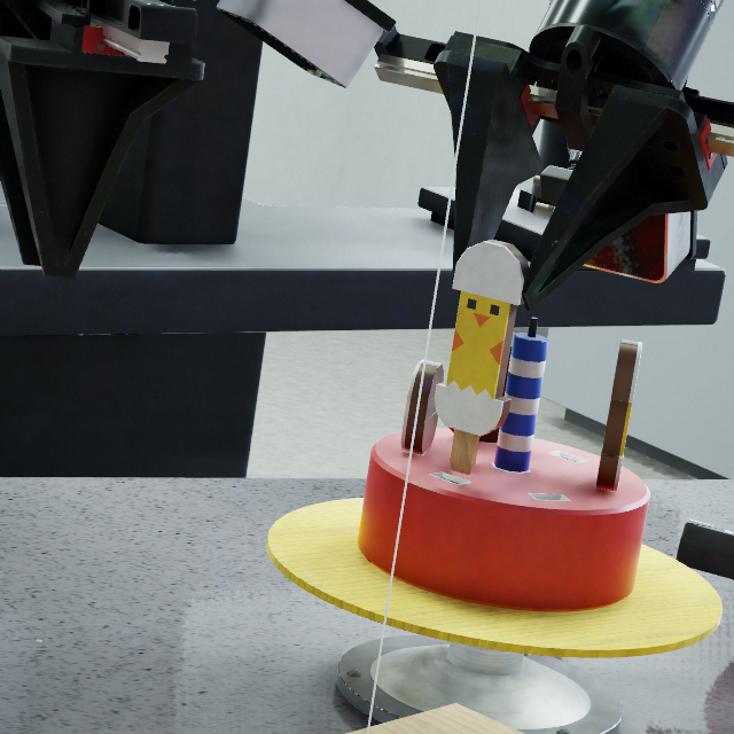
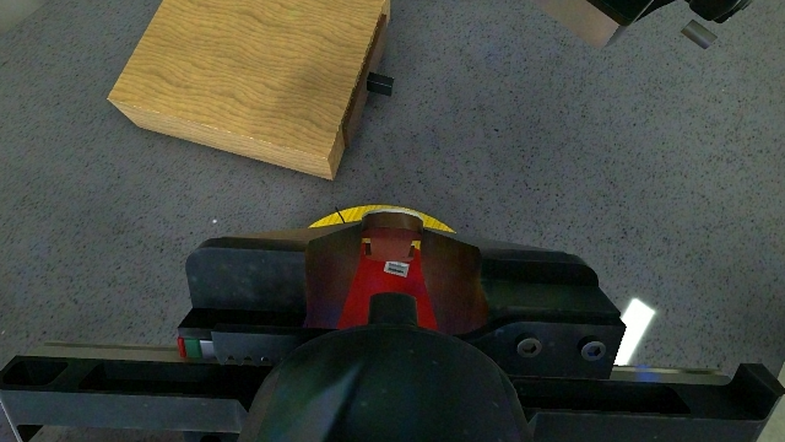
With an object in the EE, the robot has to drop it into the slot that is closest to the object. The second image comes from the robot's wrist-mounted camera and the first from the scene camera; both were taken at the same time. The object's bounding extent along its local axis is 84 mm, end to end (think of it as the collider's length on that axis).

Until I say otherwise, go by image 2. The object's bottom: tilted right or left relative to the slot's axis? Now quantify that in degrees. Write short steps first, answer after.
Bottom at (388, 260)
50 mm back along its center line: (390, 239)
If it were straight, that would be at (391, 240)
The difference has a component of 1.0 px left
At about 2.09 px/mm, that's 1.0 / 2.09 = 0.5 mm
Its tail end leans asin(0.5 / 50) = 1° that way, so its bottom points right
Final answer: right, 1 degree
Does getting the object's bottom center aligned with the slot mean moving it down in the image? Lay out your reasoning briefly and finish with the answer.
Bottom at (388, 260), slot at (396, 267)
Gap along the axis ≈ 4.1 mm
Pushed straight in, it lands at (388, 261)
Its miss has a component of 6.0 px up in the image
Scale that way ≈ 1.63 px/mm
Offset = 6.0 / 1.63 = 3.7 mm
Final answer: yes
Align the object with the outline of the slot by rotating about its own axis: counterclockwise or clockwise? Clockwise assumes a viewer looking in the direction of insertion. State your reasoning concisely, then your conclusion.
Across its bottom, its midline runs from (381, 260) to (395, 260)
Matched to the slot, that would run from (382, 258) to (395, 262)
So it's rolled about 12° counterclockwise
Final answer: clockwise
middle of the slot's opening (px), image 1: (450, 478)
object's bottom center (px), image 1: (460, 472)
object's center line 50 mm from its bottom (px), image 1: (482, 336)
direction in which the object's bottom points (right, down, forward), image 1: [-0.15, 0.96, 0.23]
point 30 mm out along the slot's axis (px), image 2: (399, 257)
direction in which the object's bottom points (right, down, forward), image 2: [-0.03, 0.29, 0.96]
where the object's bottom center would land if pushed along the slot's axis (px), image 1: (458, 483)
